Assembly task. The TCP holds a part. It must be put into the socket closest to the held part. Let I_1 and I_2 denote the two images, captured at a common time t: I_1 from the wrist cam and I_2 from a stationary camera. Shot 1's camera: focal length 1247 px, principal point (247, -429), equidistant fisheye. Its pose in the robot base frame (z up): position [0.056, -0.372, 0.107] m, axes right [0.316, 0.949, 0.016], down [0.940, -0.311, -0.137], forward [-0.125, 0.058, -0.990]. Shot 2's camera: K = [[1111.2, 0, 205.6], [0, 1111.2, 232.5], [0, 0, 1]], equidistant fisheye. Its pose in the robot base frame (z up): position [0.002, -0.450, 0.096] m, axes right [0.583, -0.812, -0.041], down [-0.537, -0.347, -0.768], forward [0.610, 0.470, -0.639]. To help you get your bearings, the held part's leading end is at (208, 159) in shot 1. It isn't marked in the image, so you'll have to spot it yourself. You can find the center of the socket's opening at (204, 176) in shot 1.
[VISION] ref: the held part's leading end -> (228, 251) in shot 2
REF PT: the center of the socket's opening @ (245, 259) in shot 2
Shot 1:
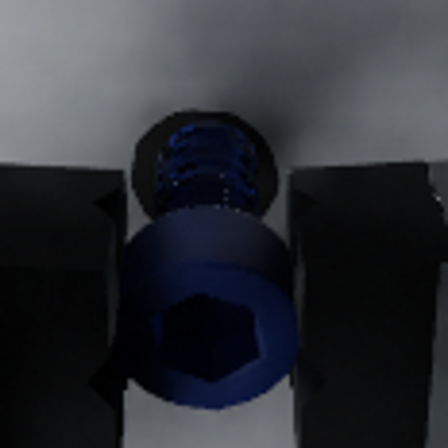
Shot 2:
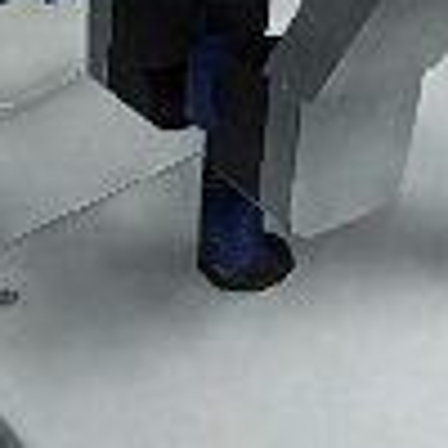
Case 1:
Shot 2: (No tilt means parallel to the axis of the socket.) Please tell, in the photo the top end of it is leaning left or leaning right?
right

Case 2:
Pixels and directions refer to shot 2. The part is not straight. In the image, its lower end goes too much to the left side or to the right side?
left

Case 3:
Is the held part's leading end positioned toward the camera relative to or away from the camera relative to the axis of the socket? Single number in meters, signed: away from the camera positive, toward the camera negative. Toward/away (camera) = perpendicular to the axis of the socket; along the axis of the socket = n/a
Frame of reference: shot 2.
-0.0011

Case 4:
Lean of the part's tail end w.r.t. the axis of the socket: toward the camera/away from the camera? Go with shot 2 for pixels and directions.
away

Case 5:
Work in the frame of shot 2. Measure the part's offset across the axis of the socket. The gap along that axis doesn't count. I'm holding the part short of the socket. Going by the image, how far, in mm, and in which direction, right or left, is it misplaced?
2.2 mm, left

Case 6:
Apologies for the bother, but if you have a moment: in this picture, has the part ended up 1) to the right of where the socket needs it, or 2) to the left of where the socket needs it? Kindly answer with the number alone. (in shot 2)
2
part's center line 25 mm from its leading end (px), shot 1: (206, 312)
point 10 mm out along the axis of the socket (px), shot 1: (202, 216)
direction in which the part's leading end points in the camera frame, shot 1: [-0.02, 0.02, 1.00]
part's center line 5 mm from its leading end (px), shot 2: (231, 219)
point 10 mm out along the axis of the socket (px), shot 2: (244, 199)
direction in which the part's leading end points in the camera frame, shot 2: [-0.05, 0.81, 0.58]
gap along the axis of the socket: 0.0023 m
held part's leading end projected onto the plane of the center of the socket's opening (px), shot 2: (229, 264)
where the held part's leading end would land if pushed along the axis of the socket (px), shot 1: (208, 151)

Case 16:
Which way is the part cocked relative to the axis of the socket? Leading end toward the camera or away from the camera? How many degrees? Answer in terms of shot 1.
toward, 6.9 degrees

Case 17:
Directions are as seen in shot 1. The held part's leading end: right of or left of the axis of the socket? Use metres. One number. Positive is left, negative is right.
-0.0003
